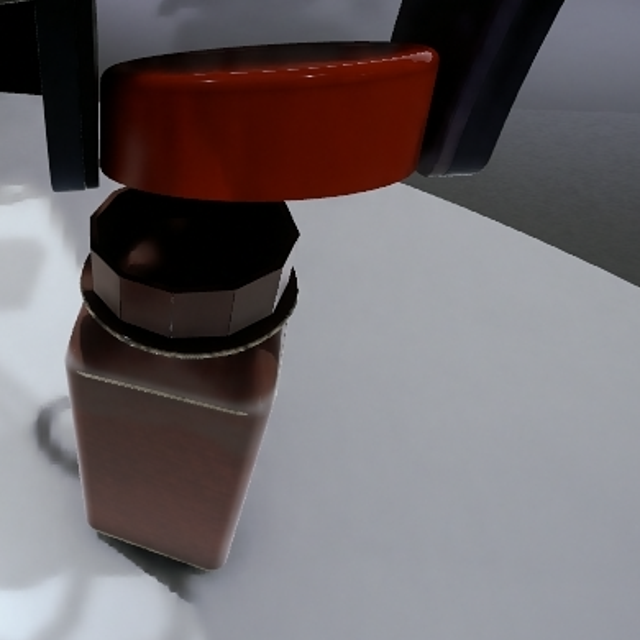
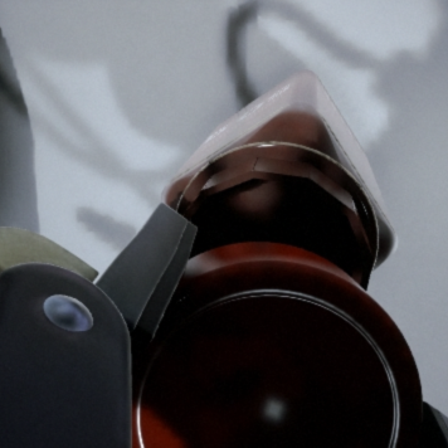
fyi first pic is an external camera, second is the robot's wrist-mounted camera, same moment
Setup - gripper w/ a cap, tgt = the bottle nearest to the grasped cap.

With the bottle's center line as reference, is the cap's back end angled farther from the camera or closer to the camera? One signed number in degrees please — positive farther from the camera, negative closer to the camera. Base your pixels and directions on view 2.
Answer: -15

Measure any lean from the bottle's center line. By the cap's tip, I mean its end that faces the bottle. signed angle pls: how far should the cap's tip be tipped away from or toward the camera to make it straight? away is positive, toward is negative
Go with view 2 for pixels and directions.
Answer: -15°

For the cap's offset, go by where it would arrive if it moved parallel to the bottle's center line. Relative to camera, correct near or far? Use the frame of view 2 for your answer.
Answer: Near

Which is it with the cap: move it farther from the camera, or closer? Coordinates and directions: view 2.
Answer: Move it closer to the camera, 10 mm.

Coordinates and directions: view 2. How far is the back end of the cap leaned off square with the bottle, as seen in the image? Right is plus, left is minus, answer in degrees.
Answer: 9°

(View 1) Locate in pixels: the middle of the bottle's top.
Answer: (188, 224)

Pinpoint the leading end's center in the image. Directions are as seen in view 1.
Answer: (244, 159)

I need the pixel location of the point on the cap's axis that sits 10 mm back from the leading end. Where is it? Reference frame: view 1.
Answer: (251, 90)

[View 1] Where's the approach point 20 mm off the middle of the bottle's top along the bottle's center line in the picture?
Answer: (197, 124)

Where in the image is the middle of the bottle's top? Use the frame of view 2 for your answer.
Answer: (266, 269)

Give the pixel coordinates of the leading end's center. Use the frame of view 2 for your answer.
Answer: (255, 374)

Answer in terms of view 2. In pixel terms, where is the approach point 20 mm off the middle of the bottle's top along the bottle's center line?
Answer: (256, 325)

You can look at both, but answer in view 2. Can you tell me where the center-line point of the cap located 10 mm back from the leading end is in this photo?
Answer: (263, 402)

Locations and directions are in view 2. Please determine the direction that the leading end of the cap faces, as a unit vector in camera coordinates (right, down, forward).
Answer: [0.01, -0.12, 0.99]

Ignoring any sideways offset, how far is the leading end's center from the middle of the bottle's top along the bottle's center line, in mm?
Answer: 18 mm

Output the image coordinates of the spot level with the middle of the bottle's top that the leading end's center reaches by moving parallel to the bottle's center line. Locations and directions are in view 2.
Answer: (265, 317)

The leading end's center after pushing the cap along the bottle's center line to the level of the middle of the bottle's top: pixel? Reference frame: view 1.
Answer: (230, 250)
